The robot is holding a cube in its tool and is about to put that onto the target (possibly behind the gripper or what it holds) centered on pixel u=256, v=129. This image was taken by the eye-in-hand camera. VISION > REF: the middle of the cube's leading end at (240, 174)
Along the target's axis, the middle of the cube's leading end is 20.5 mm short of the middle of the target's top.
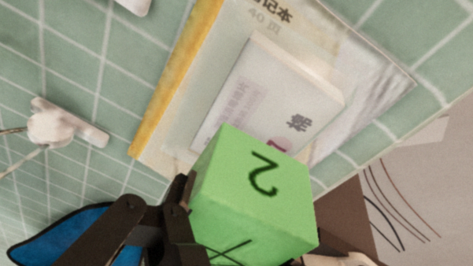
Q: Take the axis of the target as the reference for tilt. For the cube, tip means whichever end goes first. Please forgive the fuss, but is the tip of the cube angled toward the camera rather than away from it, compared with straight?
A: No
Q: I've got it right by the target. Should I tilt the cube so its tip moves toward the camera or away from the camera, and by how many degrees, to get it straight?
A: Tip toward the camera, 5.0°
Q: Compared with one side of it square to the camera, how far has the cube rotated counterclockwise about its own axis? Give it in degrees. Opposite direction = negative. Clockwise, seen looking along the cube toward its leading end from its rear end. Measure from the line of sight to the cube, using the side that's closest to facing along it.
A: -24.8
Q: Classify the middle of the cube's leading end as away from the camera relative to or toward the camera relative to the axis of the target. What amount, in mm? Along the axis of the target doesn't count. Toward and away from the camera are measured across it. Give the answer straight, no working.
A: 29 mm away
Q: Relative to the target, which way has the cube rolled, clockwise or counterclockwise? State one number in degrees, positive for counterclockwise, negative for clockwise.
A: -2.7
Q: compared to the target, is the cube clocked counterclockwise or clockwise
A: clockwise
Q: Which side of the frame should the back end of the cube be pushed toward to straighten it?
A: Left
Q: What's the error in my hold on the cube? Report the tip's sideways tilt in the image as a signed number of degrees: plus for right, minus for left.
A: -2.1°
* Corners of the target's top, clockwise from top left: (246, 28), (357, 100), (261, 190), (182, 150)
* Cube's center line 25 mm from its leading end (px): (235, 199)
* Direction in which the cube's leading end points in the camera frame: [0.13, -0.63, 0.77]
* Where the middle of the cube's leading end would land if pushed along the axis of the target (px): (244, 156)
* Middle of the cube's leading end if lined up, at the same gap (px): (252, 147)
